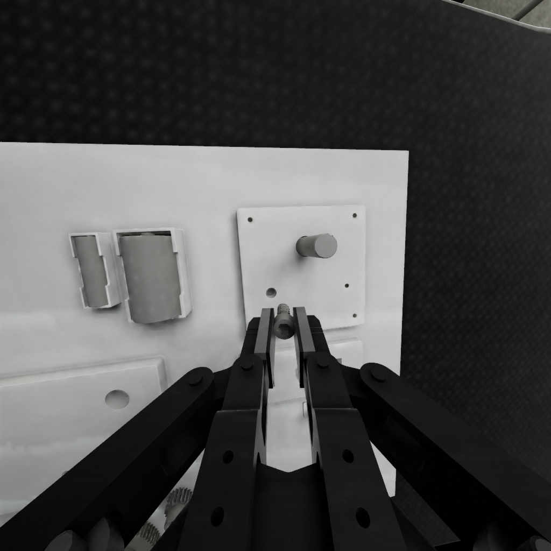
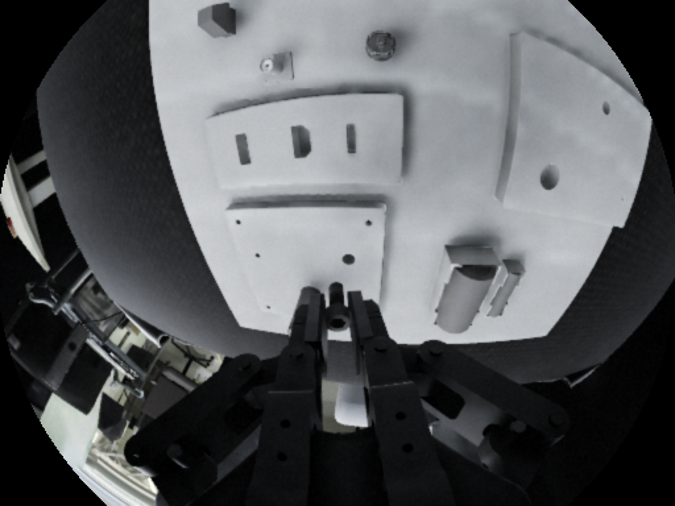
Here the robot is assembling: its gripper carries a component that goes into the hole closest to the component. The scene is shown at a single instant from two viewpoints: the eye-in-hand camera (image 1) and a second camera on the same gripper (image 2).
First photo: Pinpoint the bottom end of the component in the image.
(283, 308)

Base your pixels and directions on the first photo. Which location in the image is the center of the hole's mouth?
(271, 293)

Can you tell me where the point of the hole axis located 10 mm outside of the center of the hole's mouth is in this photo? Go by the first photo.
(273, 295)

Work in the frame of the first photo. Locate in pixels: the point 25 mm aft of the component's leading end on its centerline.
(284, 326)

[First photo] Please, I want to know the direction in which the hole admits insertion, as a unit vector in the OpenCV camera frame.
[-0.16, -0.14, 0.98]

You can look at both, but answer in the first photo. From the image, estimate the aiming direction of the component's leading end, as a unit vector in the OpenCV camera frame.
[0.02, -0.24, 0.97]

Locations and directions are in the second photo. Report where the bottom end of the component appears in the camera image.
(335, 287)

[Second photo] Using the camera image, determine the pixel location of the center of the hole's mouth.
(348, 259)

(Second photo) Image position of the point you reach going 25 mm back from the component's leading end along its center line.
(337, 318)

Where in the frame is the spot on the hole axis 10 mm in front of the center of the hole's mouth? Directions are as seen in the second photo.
(347, 269)

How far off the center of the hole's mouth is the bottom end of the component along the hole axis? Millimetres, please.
31.4 mm

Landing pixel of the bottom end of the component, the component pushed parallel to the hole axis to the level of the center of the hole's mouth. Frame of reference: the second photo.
(342, 254)

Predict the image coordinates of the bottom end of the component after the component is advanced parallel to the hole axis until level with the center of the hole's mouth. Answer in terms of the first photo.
(275, 297)

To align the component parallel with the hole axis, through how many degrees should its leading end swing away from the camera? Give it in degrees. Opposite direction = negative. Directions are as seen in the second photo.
-8

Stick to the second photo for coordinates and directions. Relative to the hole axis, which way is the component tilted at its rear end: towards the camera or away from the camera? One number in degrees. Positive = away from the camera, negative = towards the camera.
-8

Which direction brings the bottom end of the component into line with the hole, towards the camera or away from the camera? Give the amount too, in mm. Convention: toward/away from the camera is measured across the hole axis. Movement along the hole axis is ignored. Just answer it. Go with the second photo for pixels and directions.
Away, 3.5 mm

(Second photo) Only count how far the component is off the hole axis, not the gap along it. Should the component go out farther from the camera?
Yes

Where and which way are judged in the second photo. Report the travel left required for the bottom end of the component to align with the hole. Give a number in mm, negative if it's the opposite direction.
-4.5

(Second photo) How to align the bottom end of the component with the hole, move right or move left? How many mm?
Right, 4.5 mm
